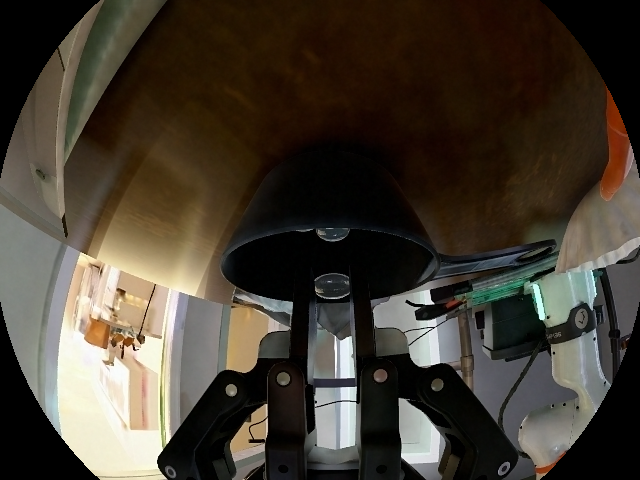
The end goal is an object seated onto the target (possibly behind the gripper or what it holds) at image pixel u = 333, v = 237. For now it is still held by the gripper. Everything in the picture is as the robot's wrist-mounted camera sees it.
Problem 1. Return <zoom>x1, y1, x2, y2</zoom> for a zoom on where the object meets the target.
<zoom>280, 180, 420, 320</zoom>
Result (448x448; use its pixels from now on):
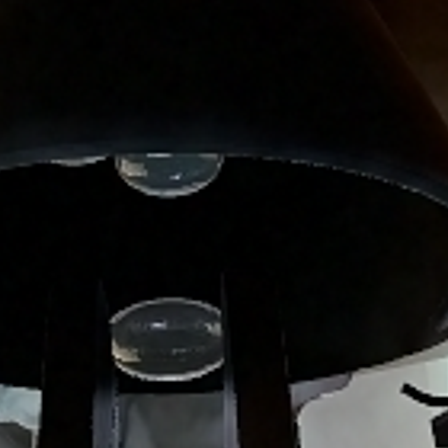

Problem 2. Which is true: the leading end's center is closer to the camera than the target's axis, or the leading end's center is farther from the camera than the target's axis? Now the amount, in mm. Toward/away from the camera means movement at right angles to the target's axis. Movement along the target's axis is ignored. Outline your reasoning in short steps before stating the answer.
Leading end at (168, 316), target at (169, 185)
Gap along the axis ≈ 26.3 mm
Pushed straight on, it lands at (165, 161)
Its miss has a component of 23.9 px closer to the camera
Scale that way ≈ 2.93 px/mm
Offset = 23.9 / 2.93 = 8.2 mm
Answer: 8.2 mm closer

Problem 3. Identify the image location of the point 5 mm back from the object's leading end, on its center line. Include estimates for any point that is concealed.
(169, 349)

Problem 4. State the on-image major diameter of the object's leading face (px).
122

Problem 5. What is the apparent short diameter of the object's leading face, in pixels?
44

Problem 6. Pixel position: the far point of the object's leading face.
(169, 337)

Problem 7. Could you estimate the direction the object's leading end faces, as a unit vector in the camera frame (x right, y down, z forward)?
[-0.01, -0.86, 0.52]

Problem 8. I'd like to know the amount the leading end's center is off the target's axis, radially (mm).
8.2
